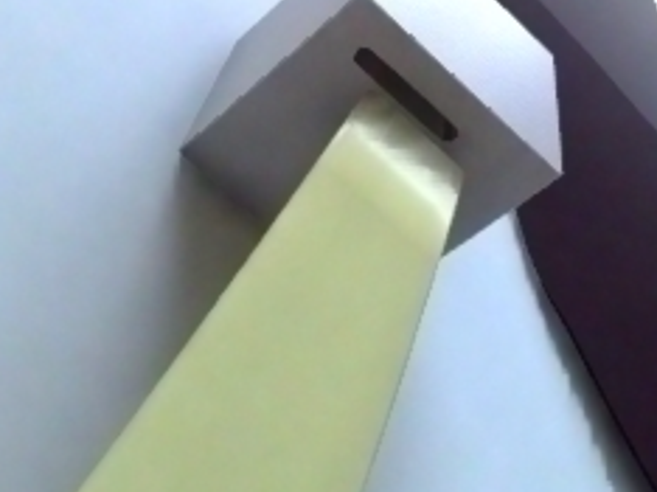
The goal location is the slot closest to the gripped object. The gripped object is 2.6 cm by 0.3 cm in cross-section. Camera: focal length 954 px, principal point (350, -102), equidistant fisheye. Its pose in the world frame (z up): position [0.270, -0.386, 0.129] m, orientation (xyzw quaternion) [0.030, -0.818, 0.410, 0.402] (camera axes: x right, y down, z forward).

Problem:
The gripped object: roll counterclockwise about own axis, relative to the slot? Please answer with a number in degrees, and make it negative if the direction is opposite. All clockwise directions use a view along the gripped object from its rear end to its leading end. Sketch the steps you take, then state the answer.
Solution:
Across its leading end, its midline runs from (366, 91) to (462, 179)
Matched to the slot, that would run from (370, 87) to (458, 182)
So it's rolled about 5° counterclockwise
Final answer: 5
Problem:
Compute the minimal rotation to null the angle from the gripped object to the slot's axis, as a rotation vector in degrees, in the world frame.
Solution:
[-5, 3, 12]
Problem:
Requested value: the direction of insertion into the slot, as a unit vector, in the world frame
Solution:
[-0.56, -0.83, 0.00]
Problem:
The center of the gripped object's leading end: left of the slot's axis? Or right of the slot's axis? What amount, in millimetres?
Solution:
2.9 mm right
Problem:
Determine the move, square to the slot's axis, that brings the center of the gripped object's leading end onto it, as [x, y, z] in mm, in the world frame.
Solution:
[4.8, -3.3, 2.9]
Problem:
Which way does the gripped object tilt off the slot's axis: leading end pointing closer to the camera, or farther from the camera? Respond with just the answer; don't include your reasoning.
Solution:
Farther
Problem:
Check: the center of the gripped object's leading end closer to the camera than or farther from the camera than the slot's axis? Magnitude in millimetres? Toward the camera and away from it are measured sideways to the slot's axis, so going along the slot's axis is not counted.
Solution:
5.8 mm farther
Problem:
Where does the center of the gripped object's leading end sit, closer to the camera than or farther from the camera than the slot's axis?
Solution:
Farther
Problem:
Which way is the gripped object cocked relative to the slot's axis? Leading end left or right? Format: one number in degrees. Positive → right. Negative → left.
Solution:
6
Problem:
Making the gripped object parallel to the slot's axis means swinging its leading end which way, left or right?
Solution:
Left
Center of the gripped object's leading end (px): (414, 135)
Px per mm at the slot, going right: 5.0
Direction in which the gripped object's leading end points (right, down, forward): [0.23, -0.12, 0.97]
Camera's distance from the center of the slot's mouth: 19.0 cm
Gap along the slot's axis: 4.9 mm
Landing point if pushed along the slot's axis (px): (417, 122)
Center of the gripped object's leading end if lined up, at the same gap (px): (404, 109)
